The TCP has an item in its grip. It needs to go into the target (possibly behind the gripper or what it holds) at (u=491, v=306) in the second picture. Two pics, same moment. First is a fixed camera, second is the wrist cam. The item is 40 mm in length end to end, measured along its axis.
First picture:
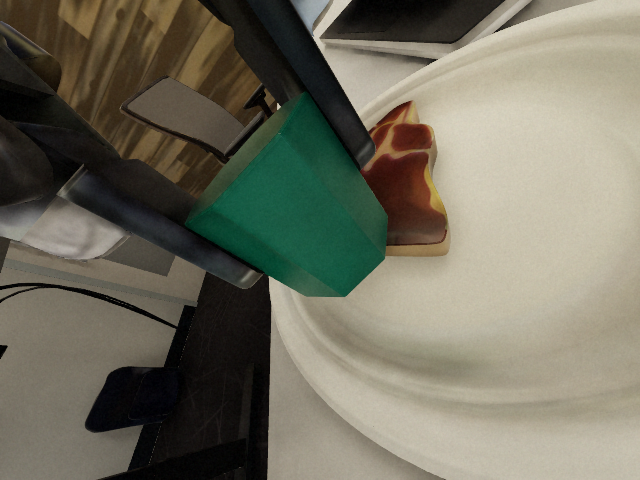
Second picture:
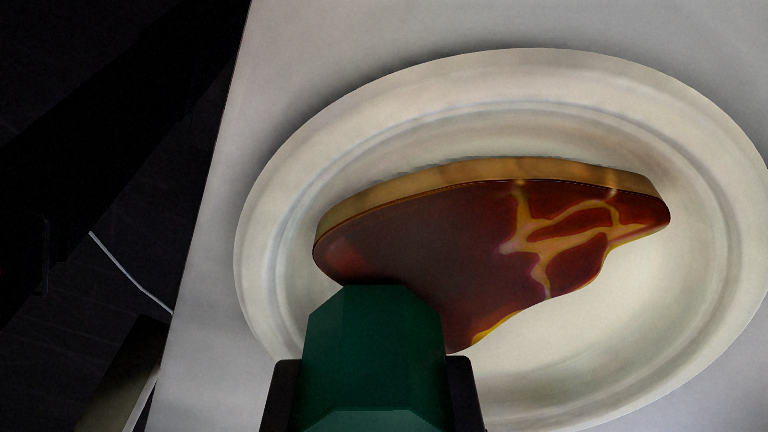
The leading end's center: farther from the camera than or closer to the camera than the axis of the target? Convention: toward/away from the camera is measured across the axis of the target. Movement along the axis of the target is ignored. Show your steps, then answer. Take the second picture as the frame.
The second picture: leading end at (374, 333), target at (491, 306)
The first picture: leading end at (336, 246), target at (398, 180)
Let g be the gap along the axis, d the offset away from the second picture's camera, and s the offset to the right in the second picture
s ≈ -34.4 mm
In the second picture it looks 3.4 mm out along the axis: 0.74 g + 0.66 d + 0.1 s = 3.4
In the first picture it looks -9.7 mm out along the axis: 0.73 g - 0.57 d + 0.38 s = -9.7
Solving: g = 6.8 mm, d = 2.8 mm
Answer: Farther
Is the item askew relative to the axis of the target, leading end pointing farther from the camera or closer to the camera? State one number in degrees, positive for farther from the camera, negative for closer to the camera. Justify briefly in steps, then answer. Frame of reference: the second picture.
If it were straight, the item would be seen about 51° from end-on
It's seen about 45° from end-on
Its tail end leans 51 - 45 = 6° closer to the camera, so its leading end points farther from the camera
Answer: 6
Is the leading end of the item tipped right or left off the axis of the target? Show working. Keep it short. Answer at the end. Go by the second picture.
Leading end at (374, 333)
30 mm back along its center line: (373, 423)
If it were straight, that would be at (367, 430)
The difference has a component of 7.6 px right
At about 4.07 px/mm, that's 7.6 / 4.07 = 1.9 mm
Its tail end leans asin(1.9 / 30) = 4° that way, so its leading end points left
Answer: Left
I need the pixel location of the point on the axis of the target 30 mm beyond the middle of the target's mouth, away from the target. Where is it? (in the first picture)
(363, 110)
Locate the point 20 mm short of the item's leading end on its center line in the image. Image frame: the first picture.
(298, 211)
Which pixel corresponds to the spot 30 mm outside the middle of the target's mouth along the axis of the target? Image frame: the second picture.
(506, 398)
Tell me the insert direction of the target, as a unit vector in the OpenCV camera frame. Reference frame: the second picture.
[0.05, -0.61, 0.79]
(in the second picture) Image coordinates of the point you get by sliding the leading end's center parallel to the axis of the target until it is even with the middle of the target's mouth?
(376, 315)
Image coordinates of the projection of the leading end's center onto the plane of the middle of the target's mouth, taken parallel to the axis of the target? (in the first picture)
(345, 253)
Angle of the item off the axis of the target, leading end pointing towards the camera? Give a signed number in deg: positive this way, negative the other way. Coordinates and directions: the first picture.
6
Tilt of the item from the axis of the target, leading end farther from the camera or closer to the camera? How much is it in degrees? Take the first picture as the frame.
6° closer
